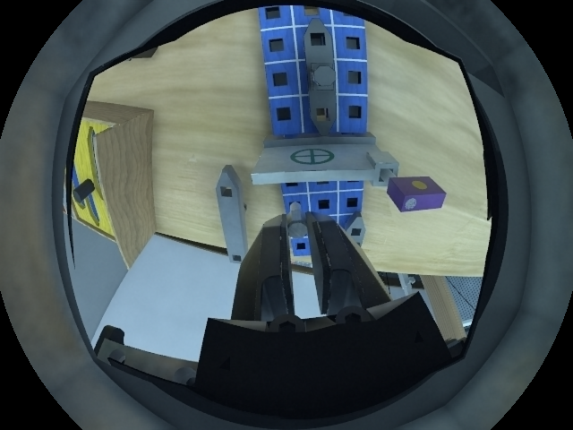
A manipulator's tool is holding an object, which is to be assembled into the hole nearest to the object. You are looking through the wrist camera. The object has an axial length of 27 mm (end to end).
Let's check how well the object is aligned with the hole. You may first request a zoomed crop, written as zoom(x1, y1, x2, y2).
zoom(250, 160, 350, 260)
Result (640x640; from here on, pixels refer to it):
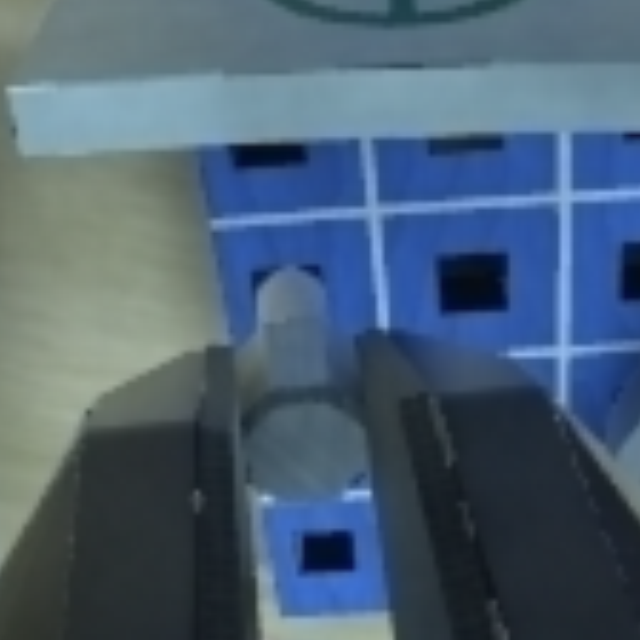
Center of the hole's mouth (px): (265, 133)
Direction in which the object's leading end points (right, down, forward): [-0.01, -0.51, 0.86]
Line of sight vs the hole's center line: 28°
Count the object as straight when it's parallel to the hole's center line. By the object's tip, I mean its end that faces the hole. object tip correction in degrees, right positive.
4
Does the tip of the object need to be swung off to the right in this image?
Yes.
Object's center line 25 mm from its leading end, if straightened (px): (277, 468)
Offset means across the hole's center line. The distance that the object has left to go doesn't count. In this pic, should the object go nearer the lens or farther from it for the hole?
Nearer
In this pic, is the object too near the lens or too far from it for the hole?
Too far
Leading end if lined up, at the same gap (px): (250, 271)
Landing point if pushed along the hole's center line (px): (299, 146)
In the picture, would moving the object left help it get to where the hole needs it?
Yes
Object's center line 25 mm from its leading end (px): (304, 439)
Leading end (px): (290, 285)
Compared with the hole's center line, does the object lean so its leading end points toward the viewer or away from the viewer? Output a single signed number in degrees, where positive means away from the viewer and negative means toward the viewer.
7
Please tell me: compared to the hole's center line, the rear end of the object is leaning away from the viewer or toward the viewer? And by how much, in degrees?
Toward, 7°
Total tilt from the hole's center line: 8°
